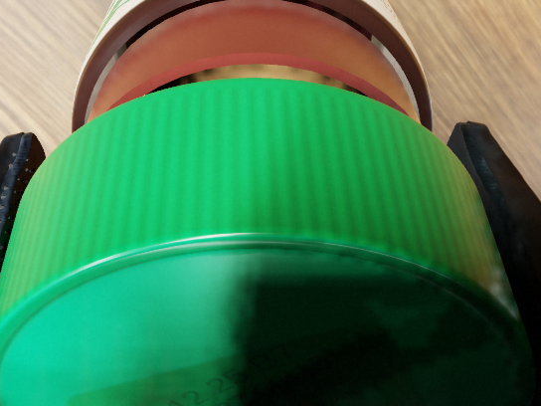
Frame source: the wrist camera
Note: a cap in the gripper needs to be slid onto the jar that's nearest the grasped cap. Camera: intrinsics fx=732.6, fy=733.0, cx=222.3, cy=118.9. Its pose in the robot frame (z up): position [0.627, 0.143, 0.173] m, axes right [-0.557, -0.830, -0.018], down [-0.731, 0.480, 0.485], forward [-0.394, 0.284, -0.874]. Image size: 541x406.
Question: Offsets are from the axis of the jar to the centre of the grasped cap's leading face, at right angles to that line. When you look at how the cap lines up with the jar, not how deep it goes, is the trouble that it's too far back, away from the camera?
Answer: Yes
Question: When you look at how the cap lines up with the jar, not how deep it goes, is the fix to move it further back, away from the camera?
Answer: No
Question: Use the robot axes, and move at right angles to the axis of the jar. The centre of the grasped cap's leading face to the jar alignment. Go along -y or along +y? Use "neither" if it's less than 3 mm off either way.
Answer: neither
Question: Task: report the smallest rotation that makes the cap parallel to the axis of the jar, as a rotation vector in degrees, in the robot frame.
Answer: [5, 9, 0]
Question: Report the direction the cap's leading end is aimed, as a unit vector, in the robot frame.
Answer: [0.16, -0.09, -0.98]
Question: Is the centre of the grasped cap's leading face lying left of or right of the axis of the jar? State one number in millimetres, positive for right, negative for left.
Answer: -1
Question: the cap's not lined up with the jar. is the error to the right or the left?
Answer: to the left
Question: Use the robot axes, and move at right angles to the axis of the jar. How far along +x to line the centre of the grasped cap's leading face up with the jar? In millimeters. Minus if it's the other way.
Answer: 0
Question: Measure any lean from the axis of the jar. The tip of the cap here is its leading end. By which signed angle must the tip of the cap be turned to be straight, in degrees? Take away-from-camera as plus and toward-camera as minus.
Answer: +11°
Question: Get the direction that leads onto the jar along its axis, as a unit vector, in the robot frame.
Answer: [0.00, 0.00, -1.00]
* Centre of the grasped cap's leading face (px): (248, 262)
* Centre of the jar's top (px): (253, 226)
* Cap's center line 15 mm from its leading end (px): (251, 352)
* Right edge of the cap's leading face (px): (481, 257)
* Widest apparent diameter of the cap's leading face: 469 px
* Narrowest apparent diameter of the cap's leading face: 310 px
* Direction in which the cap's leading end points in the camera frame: [0.01, -0.64, 0.77]
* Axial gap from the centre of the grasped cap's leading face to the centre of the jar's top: 8 mm
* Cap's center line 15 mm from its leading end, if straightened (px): (250, 338)
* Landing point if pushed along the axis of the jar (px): (248, 230)
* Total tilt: 11°
